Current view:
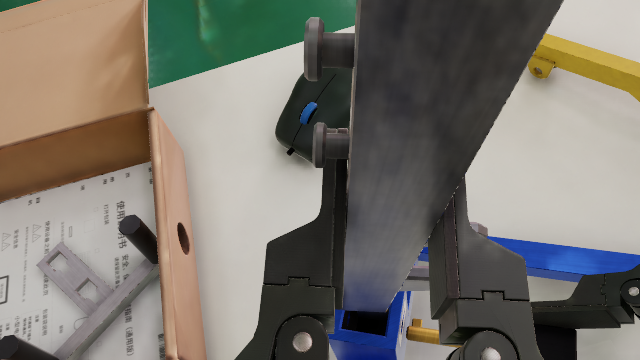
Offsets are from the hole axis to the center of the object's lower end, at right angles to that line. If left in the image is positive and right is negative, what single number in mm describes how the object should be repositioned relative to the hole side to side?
+1 mm
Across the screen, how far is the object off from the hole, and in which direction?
1 mm to the right
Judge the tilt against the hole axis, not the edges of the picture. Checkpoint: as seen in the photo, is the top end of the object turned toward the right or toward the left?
right
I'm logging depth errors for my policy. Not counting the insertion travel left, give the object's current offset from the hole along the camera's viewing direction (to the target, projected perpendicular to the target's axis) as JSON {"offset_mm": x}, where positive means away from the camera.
{"offset_mm": 2}
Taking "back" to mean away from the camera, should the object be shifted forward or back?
forward
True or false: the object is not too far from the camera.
False
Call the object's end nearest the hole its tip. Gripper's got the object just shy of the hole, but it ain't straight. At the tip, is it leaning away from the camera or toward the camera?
Away
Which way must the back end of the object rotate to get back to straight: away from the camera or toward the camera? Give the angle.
Away from the camera, 12°
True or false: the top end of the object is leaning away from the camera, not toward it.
False
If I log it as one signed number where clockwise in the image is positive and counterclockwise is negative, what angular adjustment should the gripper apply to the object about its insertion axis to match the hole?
8°
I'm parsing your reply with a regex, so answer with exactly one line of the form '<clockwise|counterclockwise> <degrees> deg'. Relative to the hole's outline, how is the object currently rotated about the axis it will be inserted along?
counterclockwise 8 deg
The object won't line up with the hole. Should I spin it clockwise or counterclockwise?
Spin it 8° clockwise.
